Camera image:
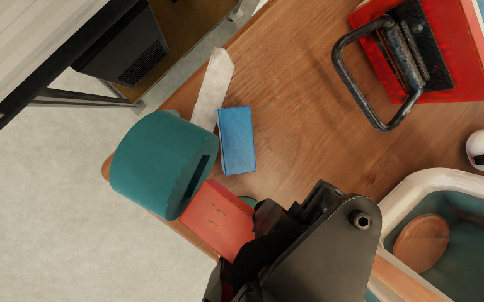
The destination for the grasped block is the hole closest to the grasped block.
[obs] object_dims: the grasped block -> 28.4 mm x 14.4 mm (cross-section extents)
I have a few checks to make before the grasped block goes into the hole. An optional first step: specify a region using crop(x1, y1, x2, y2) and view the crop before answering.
crop(120, 130, 270, 280)
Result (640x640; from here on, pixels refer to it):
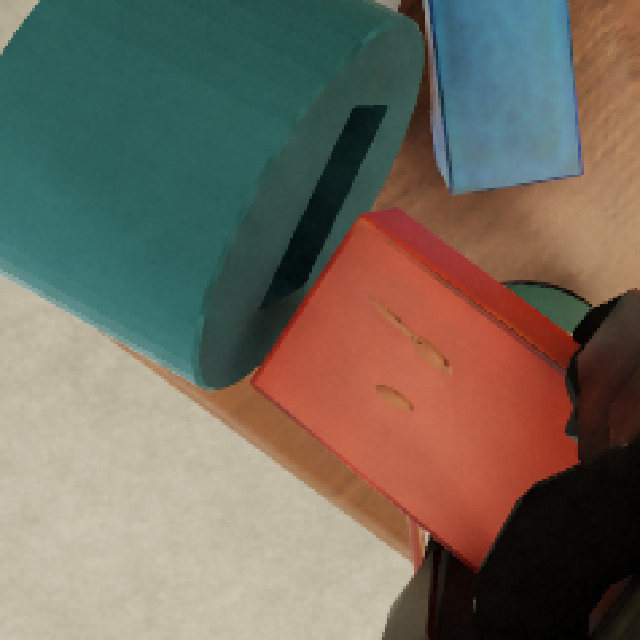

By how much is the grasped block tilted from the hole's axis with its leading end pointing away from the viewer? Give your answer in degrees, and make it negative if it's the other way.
2

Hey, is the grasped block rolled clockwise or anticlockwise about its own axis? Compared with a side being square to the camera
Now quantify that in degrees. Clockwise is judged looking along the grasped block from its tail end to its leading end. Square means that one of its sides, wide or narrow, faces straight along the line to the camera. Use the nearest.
22° anticlockwise

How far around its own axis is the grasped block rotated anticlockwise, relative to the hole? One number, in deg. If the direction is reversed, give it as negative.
0

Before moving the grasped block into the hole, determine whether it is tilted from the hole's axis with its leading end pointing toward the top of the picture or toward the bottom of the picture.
Up

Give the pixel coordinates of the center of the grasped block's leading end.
(324, 289)

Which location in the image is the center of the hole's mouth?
(327, 202)

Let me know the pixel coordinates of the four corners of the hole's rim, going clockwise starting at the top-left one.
(353, 105), (389, 104), (304, 285), (256, 312)

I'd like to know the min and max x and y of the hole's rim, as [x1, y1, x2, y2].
[256, 104, 389, 312]

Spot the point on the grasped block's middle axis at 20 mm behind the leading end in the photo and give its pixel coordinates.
(436, 377)

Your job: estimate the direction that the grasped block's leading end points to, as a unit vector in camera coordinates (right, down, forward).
[-0.81, -0.55, 0.20]

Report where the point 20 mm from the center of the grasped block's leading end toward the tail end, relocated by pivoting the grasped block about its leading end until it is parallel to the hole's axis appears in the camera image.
(449, 357)

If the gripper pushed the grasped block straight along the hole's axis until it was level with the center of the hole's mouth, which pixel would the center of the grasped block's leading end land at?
(291, 272)

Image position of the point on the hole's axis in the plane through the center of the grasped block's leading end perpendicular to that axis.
(360, 219)
